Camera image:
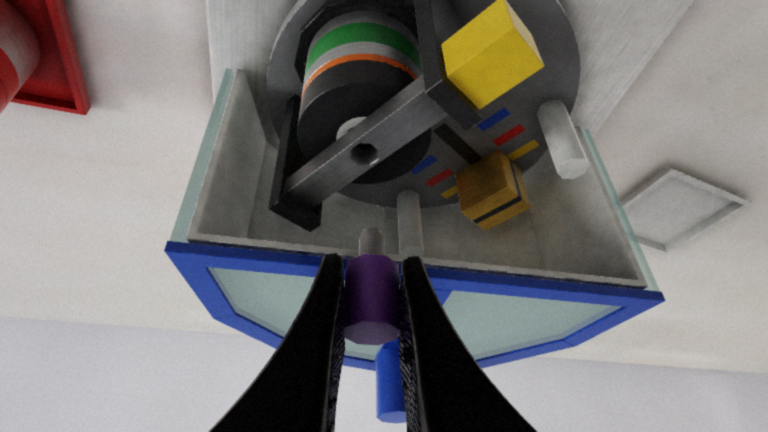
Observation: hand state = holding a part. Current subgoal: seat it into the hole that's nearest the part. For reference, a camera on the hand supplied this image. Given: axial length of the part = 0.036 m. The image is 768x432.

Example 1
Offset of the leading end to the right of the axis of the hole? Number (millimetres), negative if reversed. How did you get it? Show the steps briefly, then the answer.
Leading end at [371, 231], hole at [364, 154]
Gap along the axis ≈ 34.2 mm
Pushed straight in, it lands at [371, 159]
Its miss has a component of 6.9 px to the right
Scale that way ≈ 2.66 px/mm
Offset = 6.9 / 2.66 = 2.6 mm
Final answer: 2.6
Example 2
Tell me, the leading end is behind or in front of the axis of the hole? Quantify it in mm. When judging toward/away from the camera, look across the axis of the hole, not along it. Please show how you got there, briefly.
Leading end at [371, 231], hole at [364, 154]
Gap along the axis ≈ 34.2 mm
Pushed straight in, it lands at [371, 159]
Its miss has a component of 4.5 px away from the viewer
Scale that way ≈ 1.93 px/mm
Offset = 4.5 / 1.93 = 2.3 mm
Final answer: 2.3 mm behind
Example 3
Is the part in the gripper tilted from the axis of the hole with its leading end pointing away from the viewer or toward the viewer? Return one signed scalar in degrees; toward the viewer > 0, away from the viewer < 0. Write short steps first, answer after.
If it were straight, the part would be seen about 53° from end-on
It's seen about 54° from end-on
Its tail end leans 54 - 53 = 1° away from the viewer, so its leading end points toward the viewer
Final answer: 1
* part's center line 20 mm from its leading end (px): [371, 284]
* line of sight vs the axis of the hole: 44°
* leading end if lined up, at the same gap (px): [363, 227]
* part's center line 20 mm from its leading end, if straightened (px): [371, 284]
